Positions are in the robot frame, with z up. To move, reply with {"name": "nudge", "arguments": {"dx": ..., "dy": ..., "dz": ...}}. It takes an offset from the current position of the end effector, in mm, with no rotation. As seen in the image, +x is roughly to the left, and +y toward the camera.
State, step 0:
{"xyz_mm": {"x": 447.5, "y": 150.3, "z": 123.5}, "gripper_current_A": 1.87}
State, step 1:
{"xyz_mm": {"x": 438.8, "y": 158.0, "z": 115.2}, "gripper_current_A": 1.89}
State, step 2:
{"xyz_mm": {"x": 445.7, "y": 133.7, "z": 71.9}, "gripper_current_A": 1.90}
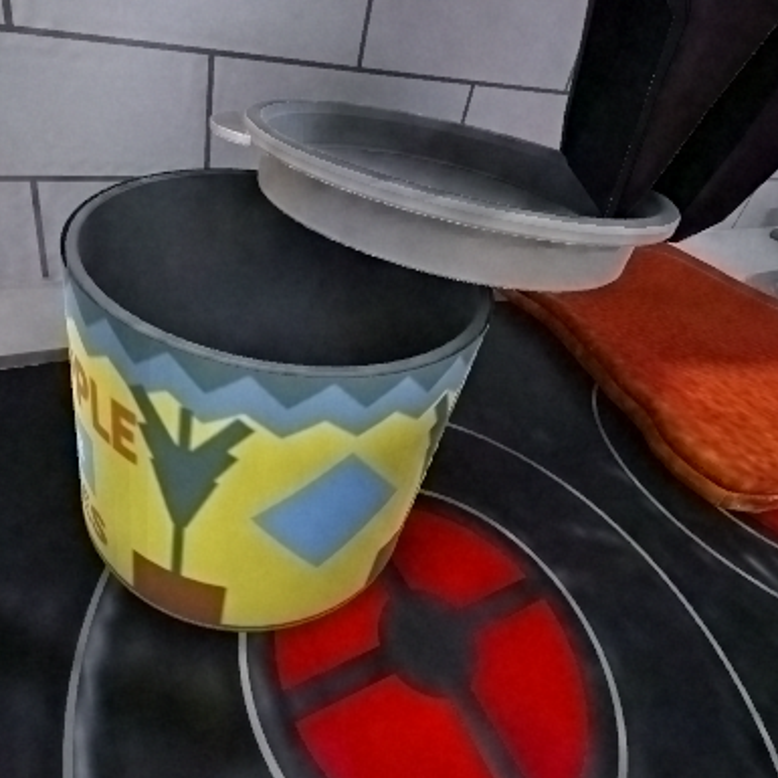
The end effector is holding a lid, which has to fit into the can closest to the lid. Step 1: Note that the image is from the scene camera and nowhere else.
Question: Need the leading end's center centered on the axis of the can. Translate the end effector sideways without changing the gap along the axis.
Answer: {"name": "nudge", "arguments": {"dx": 22.2, "dy": 10.5, "dz": 0.0}}
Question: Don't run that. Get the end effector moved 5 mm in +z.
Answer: {"name": "nudge", "arguments": {"dx": 0.0, "dy": 0.0, "dz": 5.0}}
